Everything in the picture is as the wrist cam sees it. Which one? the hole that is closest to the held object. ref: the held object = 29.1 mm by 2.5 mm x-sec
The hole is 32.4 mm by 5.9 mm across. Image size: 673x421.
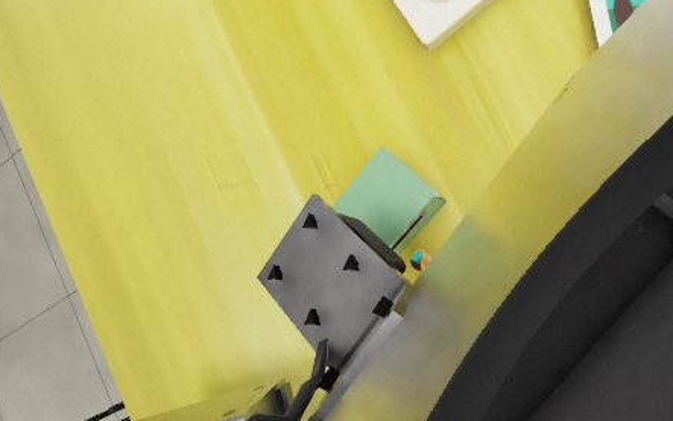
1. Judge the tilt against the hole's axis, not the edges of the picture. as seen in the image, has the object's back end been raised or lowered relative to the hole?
it's been raised.
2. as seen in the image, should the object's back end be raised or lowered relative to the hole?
it should be lowered.
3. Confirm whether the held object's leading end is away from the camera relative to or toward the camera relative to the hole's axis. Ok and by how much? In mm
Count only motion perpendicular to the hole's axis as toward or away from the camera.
Hard to tell from this view: somewhere between 1.0 mm toward and 14.0 mm away. A closer look or another angle would help.
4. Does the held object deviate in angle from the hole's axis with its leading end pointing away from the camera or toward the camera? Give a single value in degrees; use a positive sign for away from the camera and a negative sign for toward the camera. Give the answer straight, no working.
-7
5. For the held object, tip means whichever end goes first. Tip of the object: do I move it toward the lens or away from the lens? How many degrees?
Away from the lens, 7°
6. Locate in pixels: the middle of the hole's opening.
(399, 241)
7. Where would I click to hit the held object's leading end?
(412, 254)
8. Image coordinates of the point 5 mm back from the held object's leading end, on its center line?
(421, 260)
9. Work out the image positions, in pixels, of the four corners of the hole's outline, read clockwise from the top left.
(420, 215), (423, 216), (379, 265), (375, 266)
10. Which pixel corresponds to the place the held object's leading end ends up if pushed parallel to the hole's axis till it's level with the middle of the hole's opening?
(400, 242)
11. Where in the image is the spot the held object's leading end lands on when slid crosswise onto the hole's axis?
(411, 253)
